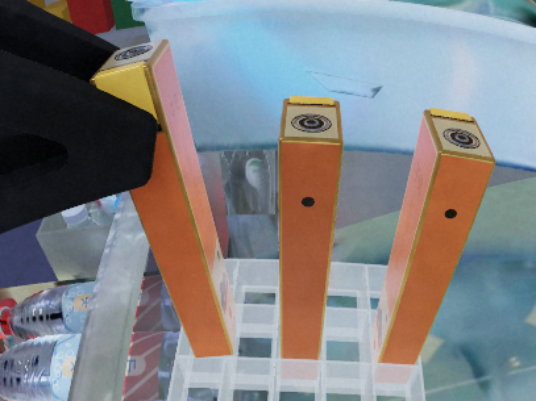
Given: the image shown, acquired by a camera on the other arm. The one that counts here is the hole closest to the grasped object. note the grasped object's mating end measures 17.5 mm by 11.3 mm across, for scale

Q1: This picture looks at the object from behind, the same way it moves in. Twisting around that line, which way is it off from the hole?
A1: Counterclockwise.
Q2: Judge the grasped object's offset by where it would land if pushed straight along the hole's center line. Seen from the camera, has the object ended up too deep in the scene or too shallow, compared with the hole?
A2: Too shallow
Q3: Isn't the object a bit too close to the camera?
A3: Yes
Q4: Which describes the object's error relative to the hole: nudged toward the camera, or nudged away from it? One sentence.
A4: It's nudged toward the camera.
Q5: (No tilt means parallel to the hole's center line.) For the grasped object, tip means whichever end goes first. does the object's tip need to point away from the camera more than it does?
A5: yes
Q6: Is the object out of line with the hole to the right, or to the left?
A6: right
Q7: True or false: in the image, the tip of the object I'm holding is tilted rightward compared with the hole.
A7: True
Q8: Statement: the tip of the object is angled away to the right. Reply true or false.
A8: true
